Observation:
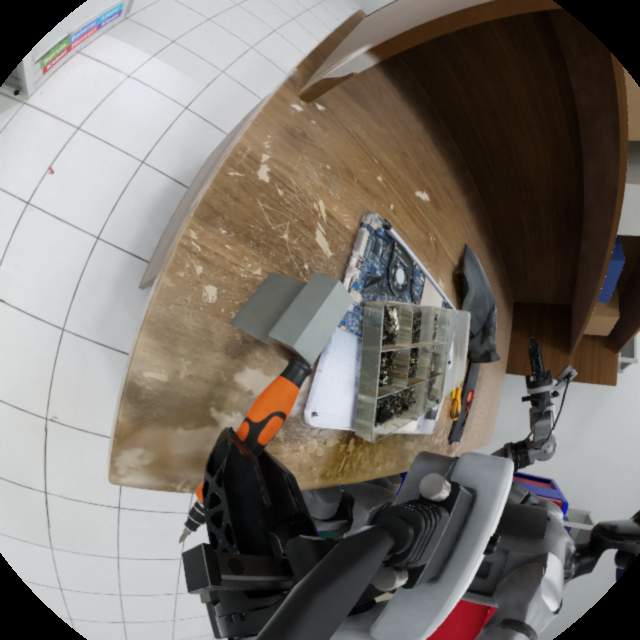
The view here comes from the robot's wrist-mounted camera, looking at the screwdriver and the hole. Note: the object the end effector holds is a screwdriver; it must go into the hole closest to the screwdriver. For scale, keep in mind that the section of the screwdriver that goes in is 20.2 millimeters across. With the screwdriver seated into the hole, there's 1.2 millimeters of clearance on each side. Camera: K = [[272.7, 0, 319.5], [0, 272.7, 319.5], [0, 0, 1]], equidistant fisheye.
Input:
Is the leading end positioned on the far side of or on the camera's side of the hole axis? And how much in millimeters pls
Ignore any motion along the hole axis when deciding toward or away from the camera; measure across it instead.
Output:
Unclear from this view: somewhere between 15 mm to the camera's side and 4 mm to the camera's side. I'd look again from closer, or from another side.
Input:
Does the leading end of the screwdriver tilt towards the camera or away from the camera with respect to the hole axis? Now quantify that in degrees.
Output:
1 degree towards
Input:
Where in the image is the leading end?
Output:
x=302, y=363
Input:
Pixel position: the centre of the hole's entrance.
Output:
x=287, y=353
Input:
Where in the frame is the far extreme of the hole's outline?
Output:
x=285, y=357
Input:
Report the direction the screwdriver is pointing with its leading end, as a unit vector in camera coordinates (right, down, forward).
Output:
[0.52, -0.75, 0.40]
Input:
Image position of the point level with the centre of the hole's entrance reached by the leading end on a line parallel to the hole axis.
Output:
x=304, y=359
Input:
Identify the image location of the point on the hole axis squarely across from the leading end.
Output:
x=285, y=356
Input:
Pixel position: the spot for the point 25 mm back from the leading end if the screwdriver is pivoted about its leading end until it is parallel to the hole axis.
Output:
x=278, y=398
